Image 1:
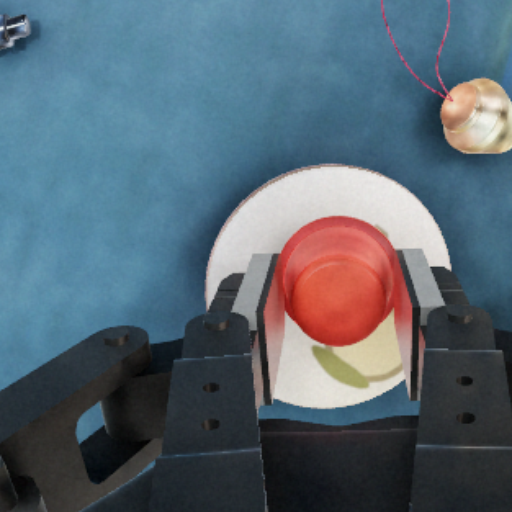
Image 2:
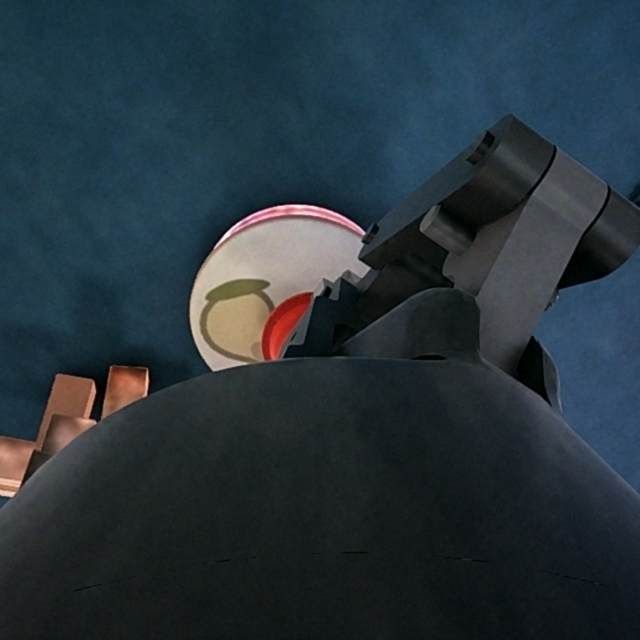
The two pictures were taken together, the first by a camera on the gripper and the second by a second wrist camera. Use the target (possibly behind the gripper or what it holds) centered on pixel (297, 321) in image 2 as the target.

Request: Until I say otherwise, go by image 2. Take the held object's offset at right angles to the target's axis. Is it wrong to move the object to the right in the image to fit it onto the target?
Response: Yes
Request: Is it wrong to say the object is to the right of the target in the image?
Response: No
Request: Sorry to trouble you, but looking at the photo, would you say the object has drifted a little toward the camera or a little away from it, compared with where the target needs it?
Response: away
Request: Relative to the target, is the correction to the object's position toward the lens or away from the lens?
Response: Toward the lens
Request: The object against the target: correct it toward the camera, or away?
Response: toward the camera
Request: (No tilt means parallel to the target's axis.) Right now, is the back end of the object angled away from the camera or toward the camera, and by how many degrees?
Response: Toward the camera, 9 degrees
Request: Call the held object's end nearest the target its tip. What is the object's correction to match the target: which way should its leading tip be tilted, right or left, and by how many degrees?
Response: Right, 7 degrees
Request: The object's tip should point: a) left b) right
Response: b
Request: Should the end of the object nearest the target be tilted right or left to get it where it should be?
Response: right
